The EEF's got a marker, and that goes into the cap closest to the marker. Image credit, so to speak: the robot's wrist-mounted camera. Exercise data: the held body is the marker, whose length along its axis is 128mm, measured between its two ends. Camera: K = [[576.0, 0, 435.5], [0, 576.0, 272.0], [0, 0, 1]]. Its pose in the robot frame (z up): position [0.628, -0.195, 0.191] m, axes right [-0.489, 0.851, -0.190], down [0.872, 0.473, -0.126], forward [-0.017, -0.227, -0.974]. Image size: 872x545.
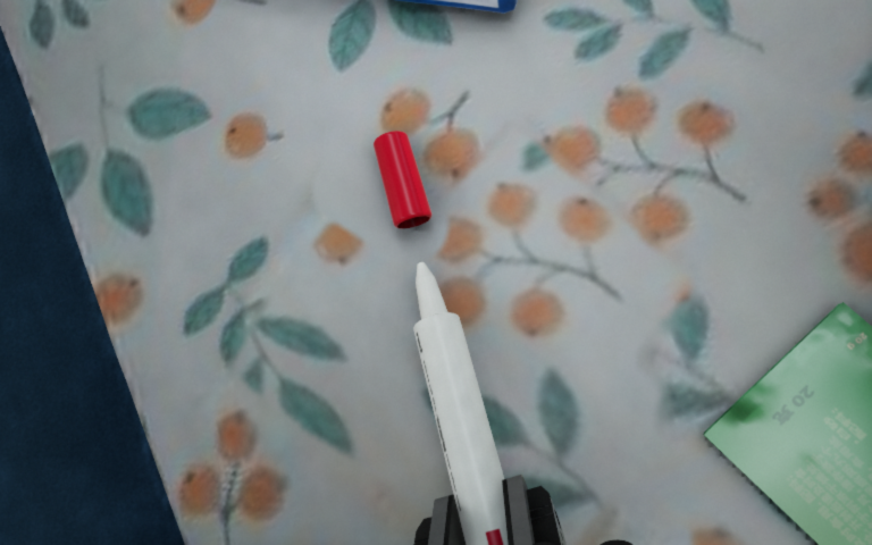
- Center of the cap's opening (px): (413, 222)
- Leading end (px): (420, 263)
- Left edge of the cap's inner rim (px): (397, 227)
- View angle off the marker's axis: 63 degrees
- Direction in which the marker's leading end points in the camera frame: [-0.24, -0.87, 0.44]
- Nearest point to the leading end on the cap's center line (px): (425, 263)
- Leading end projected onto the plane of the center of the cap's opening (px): (409, 221)
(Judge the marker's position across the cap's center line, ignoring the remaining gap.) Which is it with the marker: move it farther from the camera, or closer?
Move it farther from the camera, 2.6 mm.
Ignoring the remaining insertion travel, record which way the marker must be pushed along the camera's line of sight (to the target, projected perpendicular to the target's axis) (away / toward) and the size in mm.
Away, 2.6 mm
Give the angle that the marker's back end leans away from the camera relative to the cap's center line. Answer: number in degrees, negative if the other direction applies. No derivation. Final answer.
-16
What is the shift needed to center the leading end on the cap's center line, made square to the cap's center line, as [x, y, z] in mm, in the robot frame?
[-0.9, 0.9, -2.8]
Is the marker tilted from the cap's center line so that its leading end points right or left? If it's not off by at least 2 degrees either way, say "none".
none
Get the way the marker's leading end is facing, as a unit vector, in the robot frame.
[-0.65, -0.71, -0.27]
